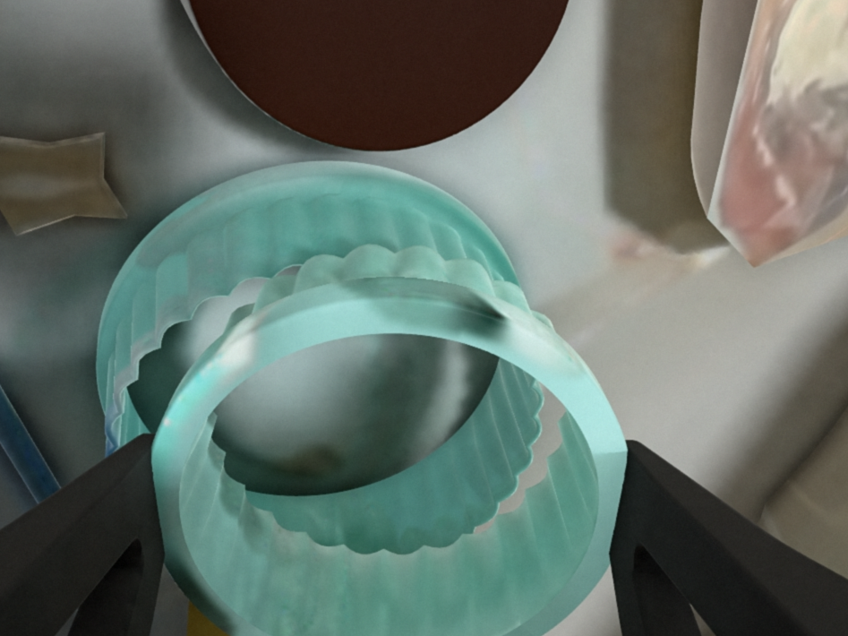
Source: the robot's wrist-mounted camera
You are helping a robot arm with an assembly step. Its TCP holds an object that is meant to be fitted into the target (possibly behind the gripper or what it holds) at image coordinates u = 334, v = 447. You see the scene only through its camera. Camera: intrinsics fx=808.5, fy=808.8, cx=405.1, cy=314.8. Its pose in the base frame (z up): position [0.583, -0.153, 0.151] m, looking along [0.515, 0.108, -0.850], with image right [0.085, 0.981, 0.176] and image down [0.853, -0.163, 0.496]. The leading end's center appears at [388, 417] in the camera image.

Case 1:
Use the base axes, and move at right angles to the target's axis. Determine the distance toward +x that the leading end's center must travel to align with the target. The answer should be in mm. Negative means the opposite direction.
14.4
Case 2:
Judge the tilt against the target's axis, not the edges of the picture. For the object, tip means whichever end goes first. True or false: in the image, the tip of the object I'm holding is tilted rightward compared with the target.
True
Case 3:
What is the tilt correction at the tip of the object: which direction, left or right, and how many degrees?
Left, 8°
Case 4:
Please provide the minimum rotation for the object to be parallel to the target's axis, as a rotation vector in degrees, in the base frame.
[-8, 3, 0]
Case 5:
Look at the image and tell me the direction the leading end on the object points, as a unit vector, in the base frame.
[0.06, 0.14, -0.99]
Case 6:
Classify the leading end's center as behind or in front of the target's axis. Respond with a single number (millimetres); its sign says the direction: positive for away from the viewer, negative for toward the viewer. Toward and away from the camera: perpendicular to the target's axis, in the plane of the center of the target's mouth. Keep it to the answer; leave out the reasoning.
-14.0
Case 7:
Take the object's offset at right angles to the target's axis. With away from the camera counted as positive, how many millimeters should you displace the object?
14.0 mm
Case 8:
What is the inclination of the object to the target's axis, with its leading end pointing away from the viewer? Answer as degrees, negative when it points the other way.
4
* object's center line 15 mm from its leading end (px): [389, 475]
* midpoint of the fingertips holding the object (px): [390, 469]
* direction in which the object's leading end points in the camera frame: [-0.03, -0.47, 0.88]
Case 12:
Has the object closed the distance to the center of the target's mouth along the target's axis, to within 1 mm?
no
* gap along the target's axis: 12.4 mm
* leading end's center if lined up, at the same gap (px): [341, 493]
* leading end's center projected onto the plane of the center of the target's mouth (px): [377, 376]
